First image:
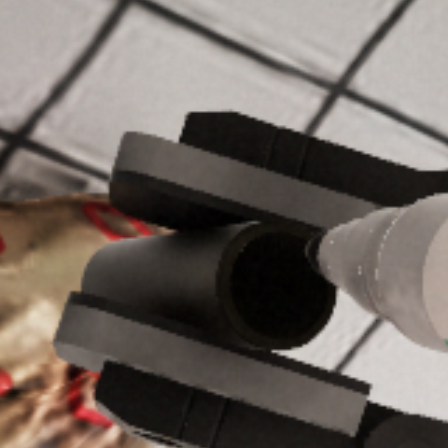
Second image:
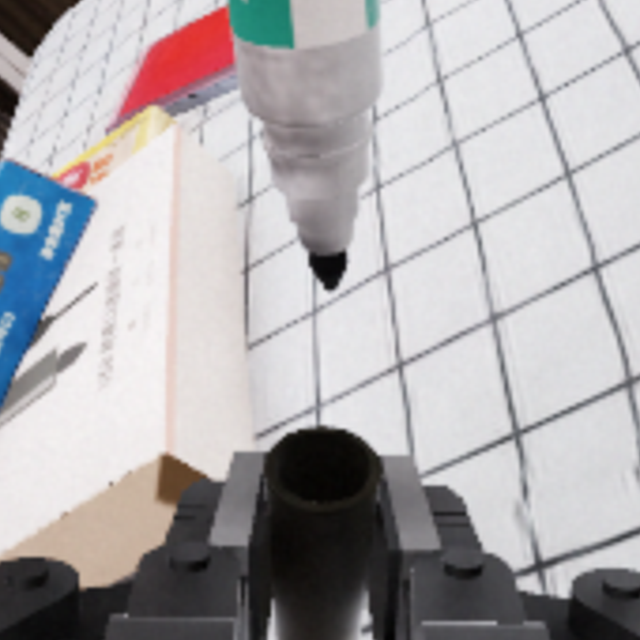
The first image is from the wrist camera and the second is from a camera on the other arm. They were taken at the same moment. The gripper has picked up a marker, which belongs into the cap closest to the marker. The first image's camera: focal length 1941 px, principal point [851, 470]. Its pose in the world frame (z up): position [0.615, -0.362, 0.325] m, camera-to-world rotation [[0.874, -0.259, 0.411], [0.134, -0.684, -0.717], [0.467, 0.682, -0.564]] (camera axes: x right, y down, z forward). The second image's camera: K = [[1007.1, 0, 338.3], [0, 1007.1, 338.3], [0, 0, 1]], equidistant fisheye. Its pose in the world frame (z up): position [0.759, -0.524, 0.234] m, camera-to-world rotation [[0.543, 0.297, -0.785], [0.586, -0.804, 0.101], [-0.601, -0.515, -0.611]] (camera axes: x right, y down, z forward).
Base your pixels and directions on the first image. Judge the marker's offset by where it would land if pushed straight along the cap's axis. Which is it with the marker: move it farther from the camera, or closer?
Move it farther from the camera, 8.1 mm.
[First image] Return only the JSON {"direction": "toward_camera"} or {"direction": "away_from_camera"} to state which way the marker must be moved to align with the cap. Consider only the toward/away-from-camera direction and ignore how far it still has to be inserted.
{"direction": "away_from_camera"}
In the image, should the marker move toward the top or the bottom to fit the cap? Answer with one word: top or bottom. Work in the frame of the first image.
bottom
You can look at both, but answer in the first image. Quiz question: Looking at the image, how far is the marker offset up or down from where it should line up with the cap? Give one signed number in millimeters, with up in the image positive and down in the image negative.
+4.0 mm
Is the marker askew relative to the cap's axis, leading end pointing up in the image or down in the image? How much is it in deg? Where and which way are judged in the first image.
Up, 6°
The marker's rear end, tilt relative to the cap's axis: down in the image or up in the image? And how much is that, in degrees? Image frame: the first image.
Down, 6°
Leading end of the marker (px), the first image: [310, 250]
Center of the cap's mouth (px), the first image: [280, 285]
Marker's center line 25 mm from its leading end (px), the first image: [429, 269]
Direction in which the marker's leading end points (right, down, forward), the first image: [-0.68, -0.16, 0.71]
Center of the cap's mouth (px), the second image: [322, 465]
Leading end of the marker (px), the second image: [331, 289]
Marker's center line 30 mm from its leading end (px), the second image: [311, 75]
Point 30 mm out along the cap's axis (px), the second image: [329, 287]
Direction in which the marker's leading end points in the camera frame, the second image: [0.07, 0.75, 0.66]
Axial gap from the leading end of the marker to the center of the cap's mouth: 22.8 mm
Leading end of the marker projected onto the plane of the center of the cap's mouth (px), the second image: [326, 418]
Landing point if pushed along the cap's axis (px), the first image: [215, 255]
